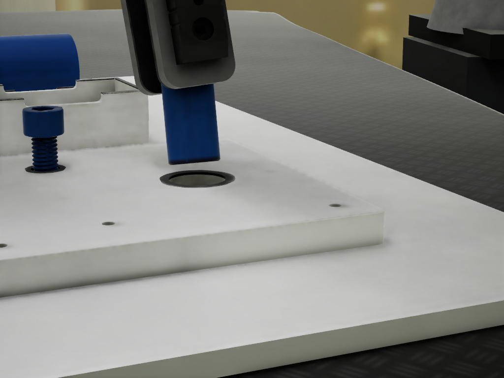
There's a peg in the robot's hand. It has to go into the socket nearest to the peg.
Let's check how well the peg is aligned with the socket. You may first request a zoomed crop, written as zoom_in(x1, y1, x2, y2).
zoom_in(130, 80, 270, 220)
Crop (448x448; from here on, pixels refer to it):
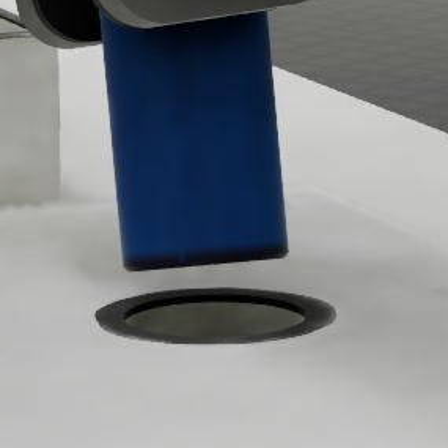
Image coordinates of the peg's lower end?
(206, 265)
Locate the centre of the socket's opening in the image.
(214, 315)
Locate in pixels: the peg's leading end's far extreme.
(207, 265)
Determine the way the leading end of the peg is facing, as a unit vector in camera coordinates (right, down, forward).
[0.09, 1.00, 0.03]
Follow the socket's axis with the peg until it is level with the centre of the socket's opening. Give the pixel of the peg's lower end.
(207, 310)
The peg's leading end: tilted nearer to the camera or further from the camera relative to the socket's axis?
nearer
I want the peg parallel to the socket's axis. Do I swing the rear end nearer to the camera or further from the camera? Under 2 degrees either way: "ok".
nearer
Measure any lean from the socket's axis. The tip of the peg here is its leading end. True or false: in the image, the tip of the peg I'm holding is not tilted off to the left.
True
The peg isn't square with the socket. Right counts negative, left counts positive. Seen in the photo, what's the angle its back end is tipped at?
4°
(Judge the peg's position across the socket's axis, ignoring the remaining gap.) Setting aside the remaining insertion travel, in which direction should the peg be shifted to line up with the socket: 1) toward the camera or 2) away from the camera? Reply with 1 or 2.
1
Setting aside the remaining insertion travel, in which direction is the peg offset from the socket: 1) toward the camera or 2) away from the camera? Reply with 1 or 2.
2
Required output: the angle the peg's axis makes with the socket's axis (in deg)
14 degrees
